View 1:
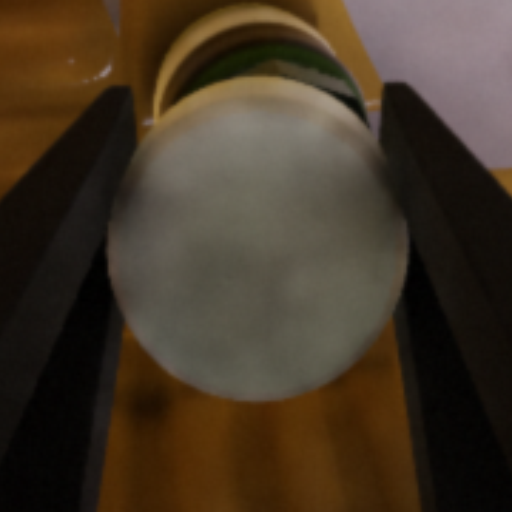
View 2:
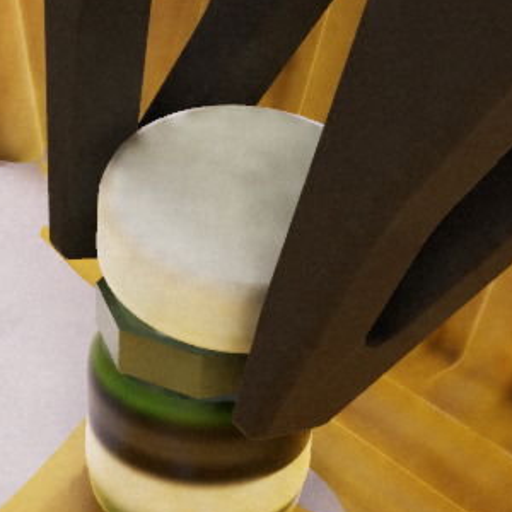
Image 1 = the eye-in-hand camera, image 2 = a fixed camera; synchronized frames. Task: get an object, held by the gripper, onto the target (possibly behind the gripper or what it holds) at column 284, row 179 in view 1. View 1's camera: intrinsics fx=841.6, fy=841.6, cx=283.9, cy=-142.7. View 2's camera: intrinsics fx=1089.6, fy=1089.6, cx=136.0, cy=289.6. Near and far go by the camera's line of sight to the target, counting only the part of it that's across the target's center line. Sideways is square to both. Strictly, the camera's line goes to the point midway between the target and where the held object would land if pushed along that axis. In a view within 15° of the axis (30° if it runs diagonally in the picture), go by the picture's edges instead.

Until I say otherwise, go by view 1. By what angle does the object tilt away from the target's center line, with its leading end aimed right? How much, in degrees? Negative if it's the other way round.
8
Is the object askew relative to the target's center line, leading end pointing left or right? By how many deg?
right, 8 deg
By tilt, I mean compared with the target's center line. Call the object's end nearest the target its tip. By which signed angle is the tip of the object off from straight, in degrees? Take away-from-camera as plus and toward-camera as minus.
+10°
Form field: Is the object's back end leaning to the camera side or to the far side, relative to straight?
The back end leans 10° to the camera side.
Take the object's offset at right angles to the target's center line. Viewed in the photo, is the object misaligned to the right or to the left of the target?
Left
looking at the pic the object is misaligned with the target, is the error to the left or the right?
to the left
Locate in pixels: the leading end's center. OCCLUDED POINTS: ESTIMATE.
[259, 217]
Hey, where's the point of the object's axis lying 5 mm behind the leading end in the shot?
[258, 235]
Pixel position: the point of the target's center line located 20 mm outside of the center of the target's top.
[324, 269]
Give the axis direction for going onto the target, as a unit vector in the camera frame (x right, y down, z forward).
[-0.21, -0.09, 0.97]
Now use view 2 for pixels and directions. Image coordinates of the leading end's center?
[238, 248]
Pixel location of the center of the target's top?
[207, 289]
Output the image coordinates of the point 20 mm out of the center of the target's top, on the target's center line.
[215, 139]
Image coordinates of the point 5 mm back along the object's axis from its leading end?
[243, 216]
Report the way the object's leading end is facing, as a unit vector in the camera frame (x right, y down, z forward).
[-0.04, 0.70, 0.72]
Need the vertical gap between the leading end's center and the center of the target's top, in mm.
7.9 mm
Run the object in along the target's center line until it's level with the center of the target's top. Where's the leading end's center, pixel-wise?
[234, 305]
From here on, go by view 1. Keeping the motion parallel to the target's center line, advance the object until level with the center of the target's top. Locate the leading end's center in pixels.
[247, 185]
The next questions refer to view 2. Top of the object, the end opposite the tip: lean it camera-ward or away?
Away
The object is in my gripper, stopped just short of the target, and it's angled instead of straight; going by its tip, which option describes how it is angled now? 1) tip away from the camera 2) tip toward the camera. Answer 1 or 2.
1
